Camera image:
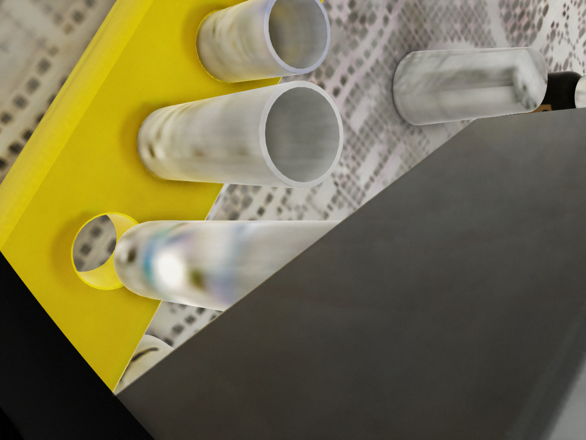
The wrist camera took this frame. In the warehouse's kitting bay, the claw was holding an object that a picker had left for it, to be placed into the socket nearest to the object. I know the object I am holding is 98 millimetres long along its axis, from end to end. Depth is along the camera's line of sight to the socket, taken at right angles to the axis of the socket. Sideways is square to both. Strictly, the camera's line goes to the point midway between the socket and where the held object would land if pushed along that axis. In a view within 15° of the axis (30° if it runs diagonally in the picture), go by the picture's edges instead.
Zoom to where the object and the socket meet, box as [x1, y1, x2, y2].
[80, 170, 350, 440]
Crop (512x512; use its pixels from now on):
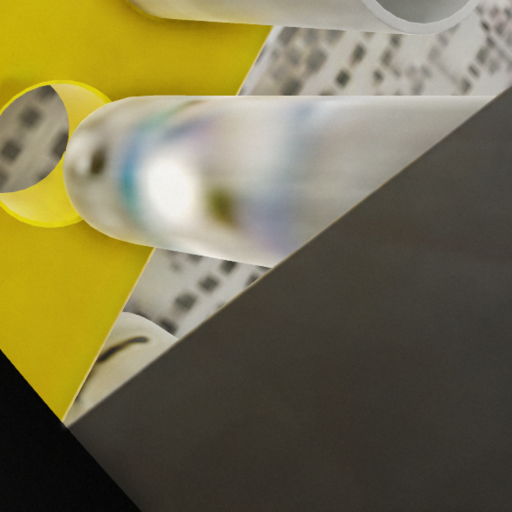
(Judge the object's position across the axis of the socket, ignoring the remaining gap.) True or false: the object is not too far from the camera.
False
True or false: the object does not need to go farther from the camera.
True
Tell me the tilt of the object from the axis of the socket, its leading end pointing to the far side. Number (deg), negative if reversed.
-7
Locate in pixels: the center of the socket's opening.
(59, 154)
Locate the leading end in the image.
(108, 166)
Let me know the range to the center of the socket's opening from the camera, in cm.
13.0 cm
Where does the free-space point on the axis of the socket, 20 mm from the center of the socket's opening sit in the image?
(132, 186)
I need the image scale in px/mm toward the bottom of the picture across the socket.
8.9
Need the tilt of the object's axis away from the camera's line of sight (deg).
34°
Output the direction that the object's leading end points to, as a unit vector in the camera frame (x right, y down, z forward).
[-0.75, -0.01, 0.66]
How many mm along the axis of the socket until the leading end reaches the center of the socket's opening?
6 mm
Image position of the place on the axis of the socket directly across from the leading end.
(78, 162)
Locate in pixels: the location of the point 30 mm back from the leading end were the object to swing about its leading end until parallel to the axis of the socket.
(242, 222)
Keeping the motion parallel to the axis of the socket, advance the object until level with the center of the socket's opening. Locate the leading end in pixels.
(88, 157)
